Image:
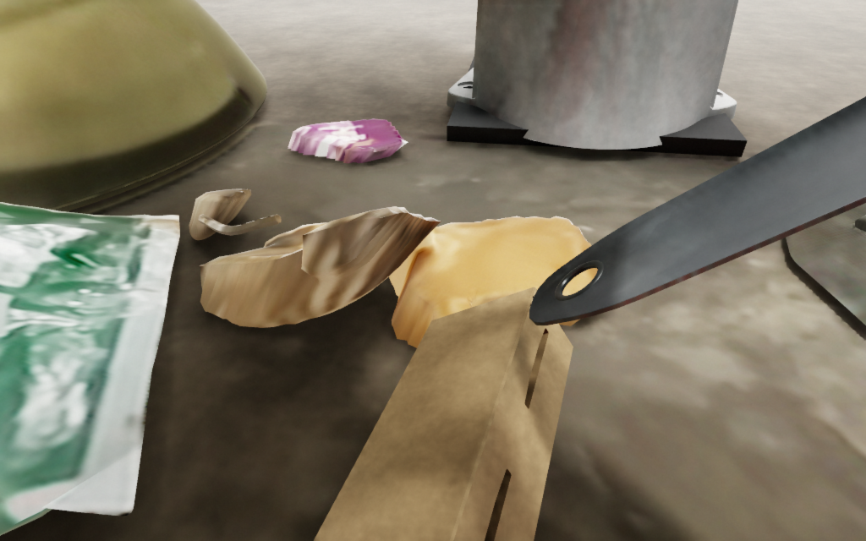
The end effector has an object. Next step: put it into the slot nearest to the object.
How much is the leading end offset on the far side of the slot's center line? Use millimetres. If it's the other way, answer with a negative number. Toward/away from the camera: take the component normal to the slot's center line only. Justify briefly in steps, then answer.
Leading end at (532, 305), slot at (537, 364)
Gap along the axis ≈ 5.3 mm
Pushed straight in, it lands at (509, 312)
Its miss has a component of 12.0 px nearer to the camera
Scale that way ≈ 2.29 px/mm
Offset = 12.0 / 2.29 = 5.2 mm
Answer: -5.2
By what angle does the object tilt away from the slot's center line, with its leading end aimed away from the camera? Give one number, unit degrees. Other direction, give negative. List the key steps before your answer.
If it were straight, the object would be seen about 65° from end-on
It's seen about 61° from end-on
Its back end leans 65 - 61 = 4° nearer to the camera, so its leading end points further from the camera
Answer: 4
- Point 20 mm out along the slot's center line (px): (632, 341)
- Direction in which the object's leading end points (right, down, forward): [-0.68, 0.42, 0.59]
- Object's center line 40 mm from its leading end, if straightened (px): (760, 235)
